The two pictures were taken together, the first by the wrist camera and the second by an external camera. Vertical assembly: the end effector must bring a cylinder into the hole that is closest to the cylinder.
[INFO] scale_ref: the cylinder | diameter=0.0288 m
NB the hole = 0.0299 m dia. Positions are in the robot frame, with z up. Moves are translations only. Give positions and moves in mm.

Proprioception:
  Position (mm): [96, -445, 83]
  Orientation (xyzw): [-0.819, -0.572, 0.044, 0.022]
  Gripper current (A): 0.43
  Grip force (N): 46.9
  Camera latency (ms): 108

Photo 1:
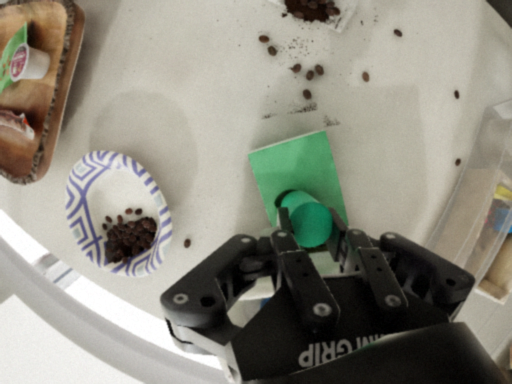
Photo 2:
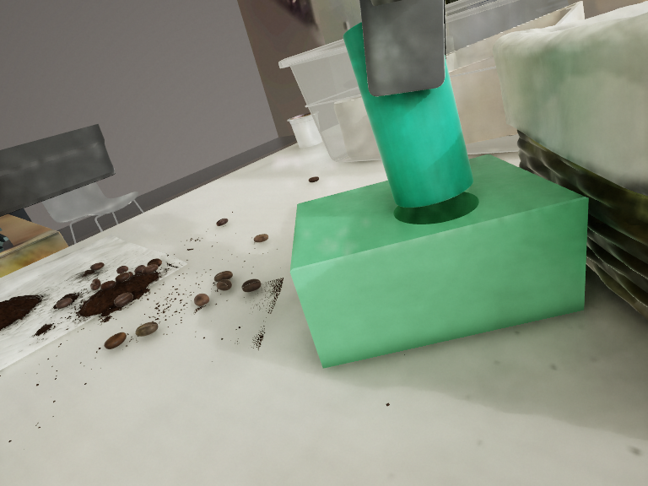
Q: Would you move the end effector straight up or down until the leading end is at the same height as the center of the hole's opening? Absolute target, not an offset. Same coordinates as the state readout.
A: [96, -445, 79]
